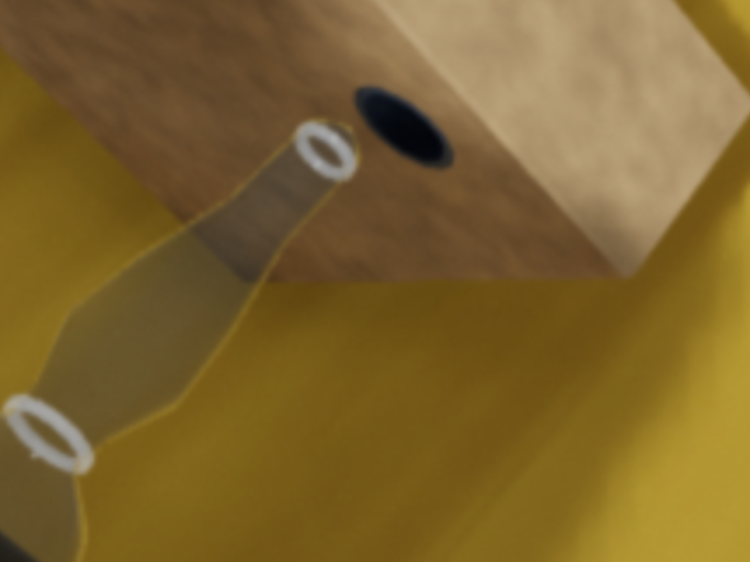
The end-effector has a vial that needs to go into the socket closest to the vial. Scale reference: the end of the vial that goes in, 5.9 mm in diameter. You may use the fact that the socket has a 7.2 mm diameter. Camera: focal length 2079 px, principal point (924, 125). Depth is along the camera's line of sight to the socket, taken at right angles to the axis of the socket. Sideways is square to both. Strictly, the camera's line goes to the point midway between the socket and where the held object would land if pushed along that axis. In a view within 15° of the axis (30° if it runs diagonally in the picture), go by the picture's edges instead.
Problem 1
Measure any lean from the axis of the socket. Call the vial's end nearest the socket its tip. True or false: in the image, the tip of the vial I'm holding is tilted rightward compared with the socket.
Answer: True
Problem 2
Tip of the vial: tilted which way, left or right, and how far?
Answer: 3° to the right
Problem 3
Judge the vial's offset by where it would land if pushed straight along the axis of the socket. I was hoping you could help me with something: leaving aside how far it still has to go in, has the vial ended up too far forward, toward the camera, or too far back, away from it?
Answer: back
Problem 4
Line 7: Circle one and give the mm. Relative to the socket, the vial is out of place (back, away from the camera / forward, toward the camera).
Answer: Back, away from the camera, 3.3 mm
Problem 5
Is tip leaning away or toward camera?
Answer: away
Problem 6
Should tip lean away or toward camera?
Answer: toward
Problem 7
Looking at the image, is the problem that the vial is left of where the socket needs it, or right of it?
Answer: It's left of it.
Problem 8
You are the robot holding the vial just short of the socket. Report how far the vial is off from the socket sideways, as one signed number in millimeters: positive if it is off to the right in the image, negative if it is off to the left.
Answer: -3.1 mm
